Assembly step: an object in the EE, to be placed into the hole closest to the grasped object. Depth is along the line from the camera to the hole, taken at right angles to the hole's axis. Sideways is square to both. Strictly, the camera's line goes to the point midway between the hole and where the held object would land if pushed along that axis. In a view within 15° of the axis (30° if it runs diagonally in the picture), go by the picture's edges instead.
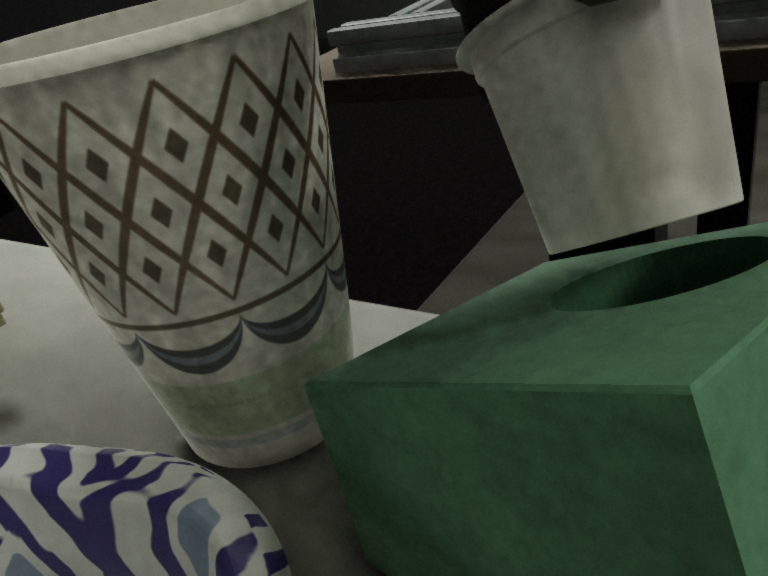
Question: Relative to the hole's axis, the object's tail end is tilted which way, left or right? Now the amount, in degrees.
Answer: Right, 1 degree
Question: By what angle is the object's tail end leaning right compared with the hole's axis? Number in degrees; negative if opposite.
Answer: 1
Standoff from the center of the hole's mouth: 8 mm
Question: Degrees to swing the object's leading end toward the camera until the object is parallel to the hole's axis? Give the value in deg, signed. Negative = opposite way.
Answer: -7
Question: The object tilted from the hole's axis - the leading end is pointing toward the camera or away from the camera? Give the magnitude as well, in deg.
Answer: Toward, 7 degrees
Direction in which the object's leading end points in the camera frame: [0.28, 0.96, 0.00]
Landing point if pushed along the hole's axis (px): x=653, y=268
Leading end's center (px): x=641, y=229
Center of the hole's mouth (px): x=655, y=272
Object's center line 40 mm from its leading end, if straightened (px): x=582, y=31
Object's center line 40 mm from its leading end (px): x=585, y=35
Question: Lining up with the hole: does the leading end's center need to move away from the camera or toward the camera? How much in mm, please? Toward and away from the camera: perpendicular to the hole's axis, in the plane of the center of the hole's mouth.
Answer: Toward, 4 mm
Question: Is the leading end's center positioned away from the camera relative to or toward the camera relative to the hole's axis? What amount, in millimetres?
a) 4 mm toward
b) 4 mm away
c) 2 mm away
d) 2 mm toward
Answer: b
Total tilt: 7 degrees
